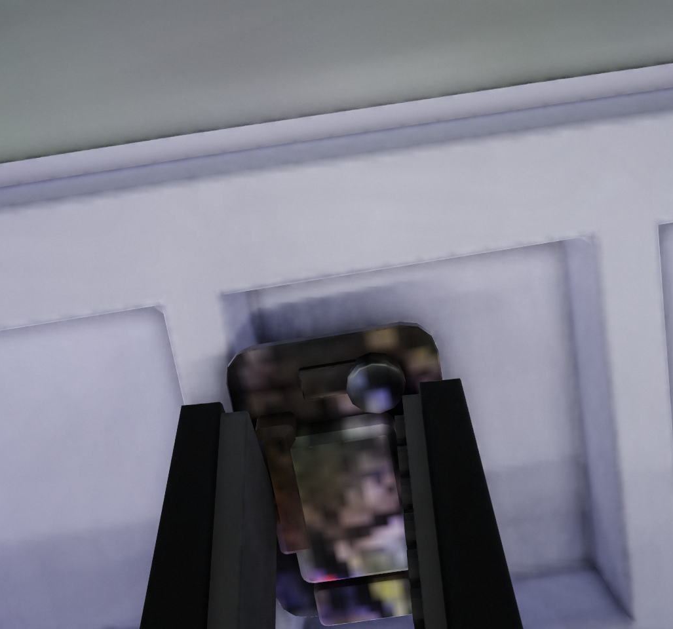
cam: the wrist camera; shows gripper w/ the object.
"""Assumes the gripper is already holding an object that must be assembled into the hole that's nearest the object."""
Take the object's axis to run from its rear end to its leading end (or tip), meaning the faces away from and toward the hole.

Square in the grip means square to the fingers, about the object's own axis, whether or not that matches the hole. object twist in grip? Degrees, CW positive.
-3°
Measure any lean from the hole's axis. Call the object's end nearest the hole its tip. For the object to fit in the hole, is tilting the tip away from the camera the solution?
Yes
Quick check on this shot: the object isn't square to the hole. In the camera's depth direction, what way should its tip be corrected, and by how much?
Away from the camera, 3°
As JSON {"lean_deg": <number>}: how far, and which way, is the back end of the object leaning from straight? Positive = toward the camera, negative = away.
{"lean_deg": -3}
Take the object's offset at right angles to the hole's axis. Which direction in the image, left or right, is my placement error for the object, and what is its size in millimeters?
Left, 11 mm
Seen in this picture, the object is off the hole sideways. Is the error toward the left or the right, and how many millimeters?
Toward the left, 11 mm
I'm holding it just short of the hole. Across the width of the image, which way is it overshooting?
To the left.
